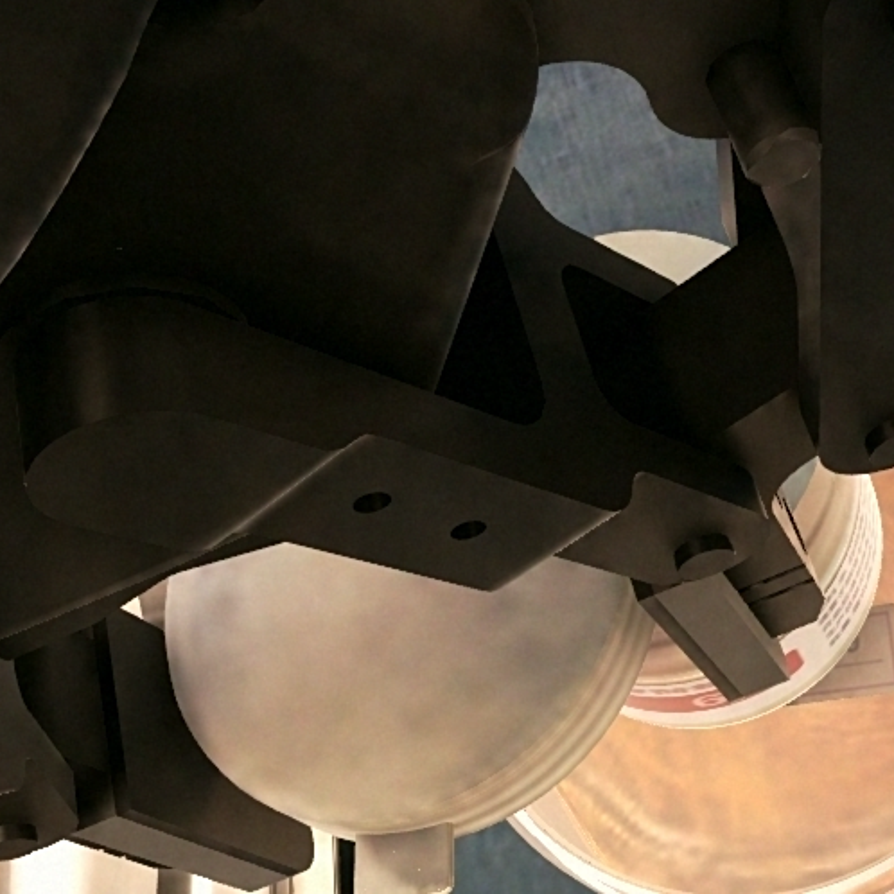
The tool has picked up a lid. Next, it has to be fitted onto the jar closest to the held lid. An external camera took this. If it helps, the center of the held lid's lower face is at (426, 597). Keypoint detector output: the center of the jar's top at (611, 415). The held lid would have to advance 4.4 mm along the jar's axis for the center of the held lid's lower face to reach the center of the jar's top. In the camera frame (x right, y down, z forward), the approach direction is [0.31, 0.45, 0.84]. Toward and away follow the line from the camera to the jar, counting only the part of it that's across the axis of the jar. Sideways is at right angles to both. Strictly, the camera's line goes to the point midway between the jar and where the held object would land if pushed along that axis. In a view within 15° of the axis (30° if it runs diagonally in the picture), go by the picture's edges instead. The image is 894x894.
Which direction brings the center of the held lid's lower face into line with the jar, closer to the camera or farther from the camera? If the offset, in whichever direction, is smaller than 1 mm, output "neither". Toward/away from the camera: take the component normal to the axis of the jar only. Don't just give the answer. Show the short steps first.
Leading end at (426, 597), jar at (611, 415)
Gap along the axis ≈ 4.4 mm
Pushed straight on, it lands at (442, 611)
Its miss has a component of 39.3 px closer to the camera
Scale that way ≈ 7.89 px/mm
Offset = 39.3 / 7.89 = 5.0 mm
Answer: Farther
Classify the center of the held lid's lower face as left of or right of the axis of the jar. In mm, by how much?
28.1 mm left
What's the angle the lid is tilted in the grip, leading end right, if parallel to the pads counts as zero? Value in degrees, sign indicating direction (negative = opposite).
0
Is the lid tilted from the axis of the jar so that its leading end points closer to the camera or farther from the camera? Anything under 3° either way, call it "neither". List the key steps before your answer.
Leading end at (426, 597)
10 mm back along its center line: (387, 564)
If it were straight, that would be at (389, 564)
The difference has a component of 1.5 px farther from the camera
At about 8.42 px/mm, that's 1.5 / 8.42 = 0.2 mm
Its back end leans asin(0.2 / 10) = 1° that way, so its leading end points closer to the camera
Answer: neither
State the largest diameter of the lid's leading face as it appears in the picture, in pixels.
496
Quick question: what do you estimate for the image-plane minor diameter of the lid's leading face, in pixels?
417
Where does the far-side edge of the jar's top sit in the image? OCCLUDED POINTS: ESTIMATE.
(491, 287)
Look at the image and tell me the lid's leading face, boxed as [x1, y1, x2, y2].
[210, 379, 661, 846]
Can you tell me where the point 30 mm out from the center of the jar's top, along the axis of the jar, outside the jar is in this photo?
(523, 280)
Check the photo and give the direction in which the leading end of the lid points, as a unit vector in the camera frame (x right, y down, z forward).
[0.33, 0.45, 0.83]
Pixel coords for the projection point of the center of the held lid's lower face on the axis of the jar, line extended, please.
(600, 397)
